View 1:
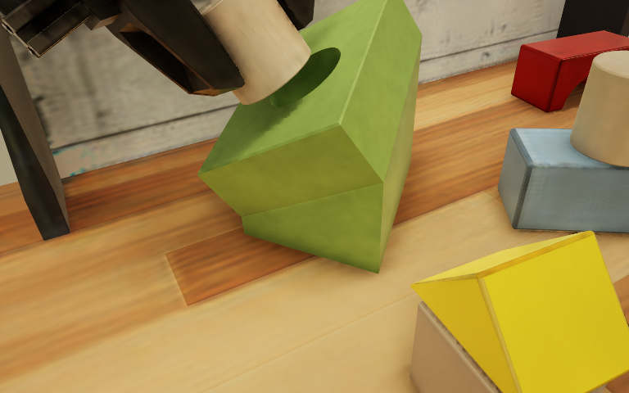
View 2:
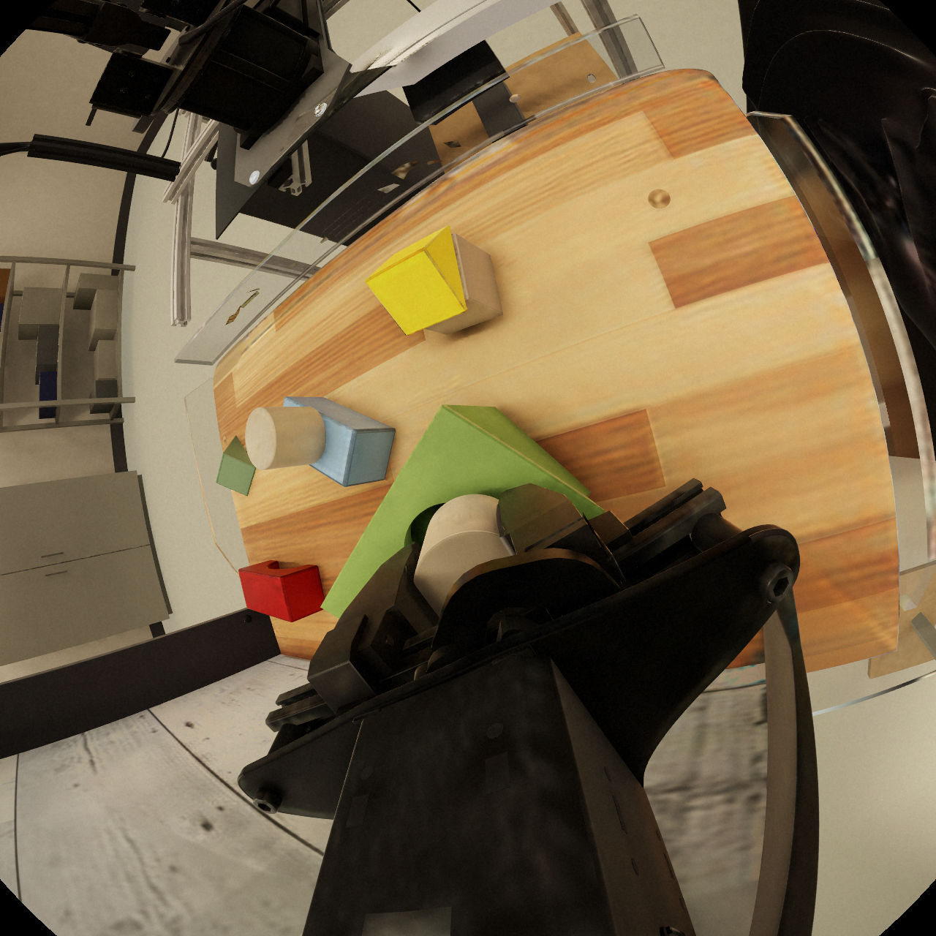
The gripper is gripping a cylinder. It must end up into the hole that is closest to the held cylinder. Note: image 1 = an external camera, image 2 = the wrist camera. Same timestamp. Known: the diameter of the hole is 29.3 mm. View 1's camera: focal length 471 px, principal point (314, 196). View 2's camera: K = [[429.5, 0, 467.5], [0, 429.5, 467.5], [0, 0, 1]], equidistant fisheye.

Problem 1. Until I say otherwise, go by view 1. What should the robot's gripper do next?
Swing the cylinder's tail end 3.8° towards the camera, pivoting on its leading end. Move the cylinder 8 mm right and 4 mm away from the camera. Then slide it straight in.

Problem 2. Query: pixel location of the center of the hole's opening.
(304, 76)

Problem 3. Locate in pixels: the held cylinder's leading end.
(276, 76)

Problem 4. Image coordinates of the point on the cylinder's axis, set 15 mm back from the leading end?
(247, 38)

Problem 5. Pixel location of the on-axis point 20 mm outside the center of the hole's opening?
(268, 28)

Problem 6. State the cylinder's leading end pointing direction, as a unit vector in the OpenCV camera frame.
[0.56, 0.68, 0.47]

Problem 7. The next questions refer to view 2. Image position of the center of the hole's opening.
(451, 548)

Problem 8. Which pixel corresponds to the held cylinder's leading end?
(475, 540)

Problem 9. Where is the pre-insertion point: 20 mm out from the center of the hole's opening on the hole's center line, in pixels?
(449, 573)

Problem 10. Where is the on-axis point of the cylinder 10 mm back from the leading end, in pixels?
(475, 554)

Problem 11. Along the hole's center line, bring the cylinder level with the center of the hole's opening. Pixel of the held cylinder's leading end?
(474, 532)

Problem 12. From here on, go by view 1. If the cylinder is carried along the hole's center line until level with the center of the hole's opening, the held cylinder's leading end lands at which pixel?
(289, 94)

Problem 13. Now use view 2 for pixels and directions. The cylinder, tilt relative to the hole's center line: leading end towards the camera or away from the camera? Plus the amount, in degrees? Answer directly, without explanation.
Towards, 4.0°

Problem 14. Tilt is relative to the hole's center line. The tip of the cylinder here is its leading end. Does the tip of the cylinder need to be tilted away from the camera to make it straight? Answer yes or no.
yes
